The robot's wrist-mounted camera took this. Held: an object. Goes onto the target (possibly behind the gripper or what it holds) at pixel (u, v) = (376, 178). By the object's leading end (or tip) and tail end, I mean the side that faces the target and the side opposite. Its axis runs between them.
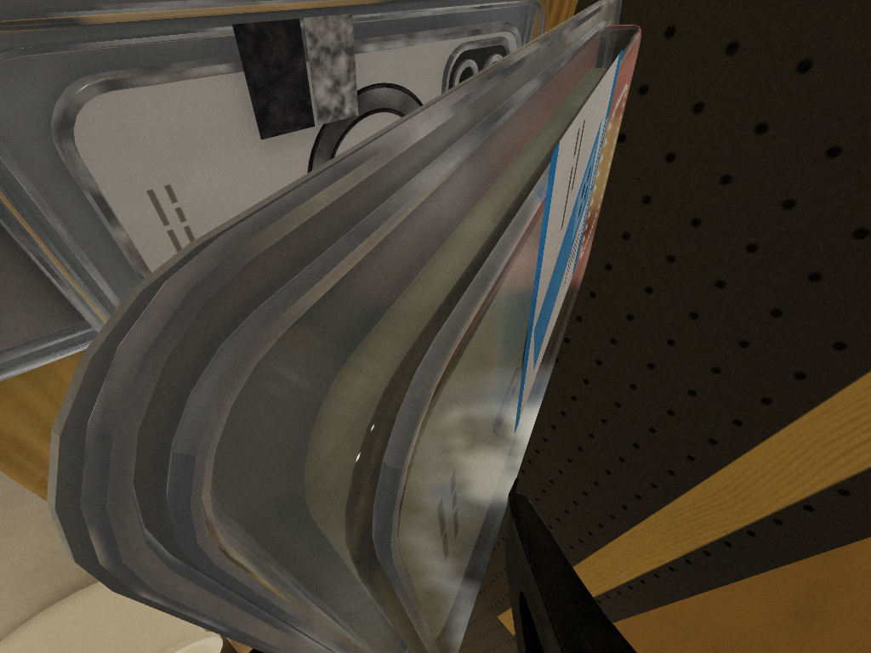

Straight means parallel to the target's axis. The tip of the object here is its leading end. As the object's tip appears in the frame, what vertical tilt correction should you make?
Tip tilted up
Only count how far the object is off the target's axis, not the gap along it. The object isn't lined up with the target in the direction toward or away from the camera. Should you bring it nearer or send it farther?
Nearer
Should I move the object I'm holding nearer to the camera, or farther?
I should move it nearer.
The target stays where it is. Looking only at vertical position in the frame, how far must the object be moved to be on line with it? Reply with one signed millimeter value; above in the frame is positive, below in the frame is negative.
-5.8 mm
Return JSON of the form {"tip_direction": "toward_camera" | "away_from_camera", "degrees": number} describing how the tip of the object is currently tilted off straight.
{"tip_direction": "toward_camera", "degrees": 9}
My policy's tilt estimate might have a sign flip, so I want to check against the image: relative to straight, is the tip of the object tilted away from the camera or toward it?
The tip is tilted toward the camera.
